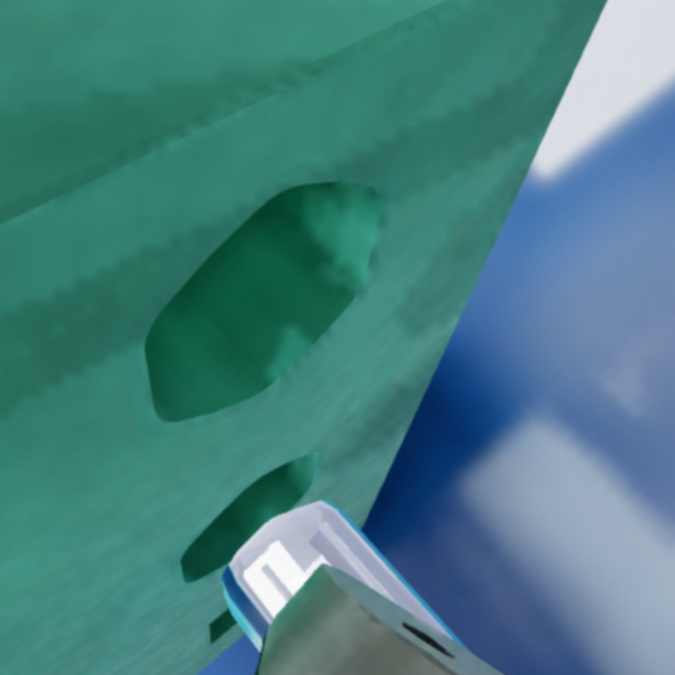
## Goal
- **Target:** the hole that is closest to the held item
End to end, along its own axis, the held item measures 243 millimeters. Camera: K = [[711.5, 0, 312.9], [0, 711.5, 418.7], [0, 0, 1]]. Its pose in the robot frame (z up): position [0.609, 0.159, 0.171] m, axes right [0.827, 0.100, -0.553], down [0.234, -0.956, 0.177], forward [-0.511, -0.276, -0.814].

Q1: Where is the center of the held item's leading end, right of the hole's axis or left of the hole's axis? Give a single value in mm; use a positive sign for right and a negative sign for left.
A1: -0.3

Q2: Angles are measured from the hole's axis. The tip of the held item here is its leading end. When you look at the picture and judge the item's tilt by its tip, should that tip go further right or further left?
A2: The tip should go further left.

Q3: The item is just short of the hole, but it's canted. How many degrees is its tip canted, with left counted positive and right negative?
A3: -2°

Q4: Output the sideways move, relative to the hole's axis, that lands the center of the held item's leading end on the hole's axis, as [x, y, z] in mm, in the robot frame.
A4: [0.0, 0.0, -0.5]

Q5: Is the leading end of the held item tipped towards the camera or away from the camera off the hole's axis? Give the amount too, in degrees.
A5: 6° away

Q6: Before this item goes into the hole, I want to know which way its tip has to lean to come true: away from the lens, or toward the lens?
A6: Toward the lens

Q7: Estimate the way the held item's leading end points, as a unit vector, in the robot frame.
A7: [-0.88, 0.46, -0.10]

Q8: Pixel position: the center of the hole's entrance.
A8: (252, 518)

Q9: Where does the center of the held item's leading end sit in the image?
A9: (268, 539)

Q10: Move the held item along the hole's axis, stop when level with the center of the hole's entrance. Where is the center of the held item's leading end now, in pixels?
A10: (250, 519)
